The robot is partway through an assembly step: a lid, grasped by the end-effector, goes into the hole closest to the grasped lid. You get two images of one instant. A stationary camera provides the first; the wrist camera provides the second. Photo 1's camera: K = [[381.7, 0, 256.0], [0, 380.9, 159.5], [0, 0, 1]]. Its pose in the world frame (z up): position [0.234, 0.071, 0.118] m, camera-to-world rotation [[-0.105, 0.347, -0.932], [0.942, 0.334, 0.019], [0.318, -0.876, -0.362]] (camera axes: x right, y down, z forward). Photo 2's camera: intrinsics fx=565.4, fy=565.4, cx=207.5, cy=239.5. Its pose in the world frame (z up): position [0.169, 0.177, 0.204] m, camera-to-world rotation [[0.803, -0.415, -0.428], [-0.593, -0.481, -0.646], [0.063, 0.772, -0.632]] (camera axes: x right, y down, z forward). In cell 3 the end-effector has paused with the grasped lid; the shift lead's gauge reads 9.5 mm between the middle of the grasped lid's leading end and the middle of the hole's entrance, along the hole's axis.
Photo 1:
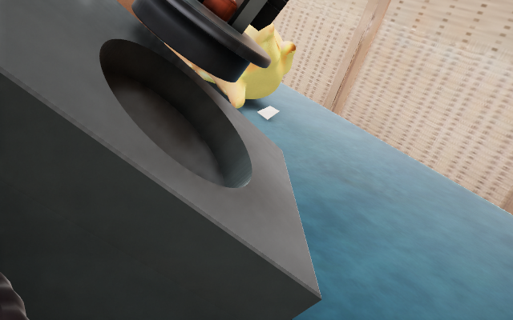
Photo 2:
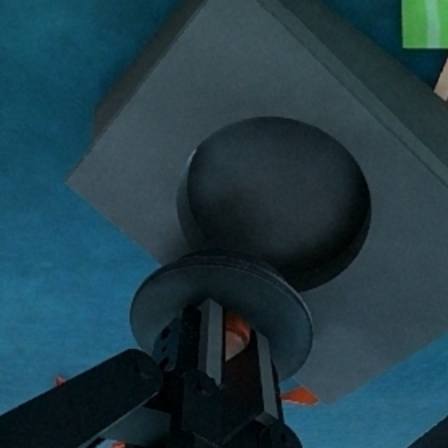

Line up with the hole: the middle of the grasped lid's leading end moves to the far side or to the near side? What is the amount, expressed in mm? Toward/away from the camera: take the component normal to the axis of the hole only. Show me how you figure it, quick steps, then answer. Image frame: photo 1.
Photo 1: leading end at (187, 44), hole at (185, 111)
Photo 2: leading end at (225, 302), hole at (270, 212)
Let g be the gap along the axis, d the offset away from photo 1's camera, and s the offset to the right in photo 1
s ≈ -16.3 mm
In photo 1 it looks 19.6 mm out along the axis: 0.93 g + 0.36 d + 0.02 s = 19.6
In photo 2 it looks -6.1 mm across the axis (right is positive): -0.61 d - 0.79 s = -6.1
Solving: g = 9.4 mm, d = 31.1 mm
So: Near side, 31.1 mm
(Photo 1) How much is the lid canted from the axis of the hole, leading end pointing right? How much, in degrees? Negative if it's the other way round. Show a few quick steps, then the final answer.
Leading end at (187, 44)
10 mm back along its center line: (201, 23)
If it were straight, that would be at (204, 26)
The difference has a component of 4.1 px left
At about 2.69 px/mm, that's 4.1 / 2.69 = 1.5 mm
Its tail end leans asin(1.5 / 10) = 9° that way, so its leading end points right
So: 9
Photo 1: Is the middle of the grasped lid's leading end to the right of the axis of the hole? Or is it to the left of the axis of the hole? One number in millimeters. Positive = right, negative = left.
-16.3
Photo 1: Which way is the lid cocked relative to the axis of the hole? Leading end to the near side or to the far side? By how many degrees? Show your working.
Leading end at (187, 44)
10 mm back along its center line: (201, 23)
If it were straight, that would be at (204, 26)
The difference has a component of 0.3 px to the far side
At about 0.48 px/mm, that's 0.3 / 0.48 = 0.6 mm
Its tail end leans asin(0.6 / 10) = 3° that way, so its leading end points to the near side
So: Near side, 3°
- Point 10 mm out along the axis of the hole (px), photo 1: (205, 92)
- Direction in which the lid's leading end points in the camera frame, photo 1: [-0.61, 0.74, 0.30]
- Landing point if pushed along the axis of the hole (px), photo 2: (230, 288)
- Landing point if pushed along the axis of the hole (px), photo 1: (171, 61)
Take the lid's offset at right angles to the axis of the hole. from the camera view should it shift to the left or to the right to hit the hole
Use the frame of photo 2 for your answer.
to the right
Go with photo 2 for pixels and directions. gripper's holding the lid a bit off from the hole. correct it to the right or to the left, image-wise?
to the right
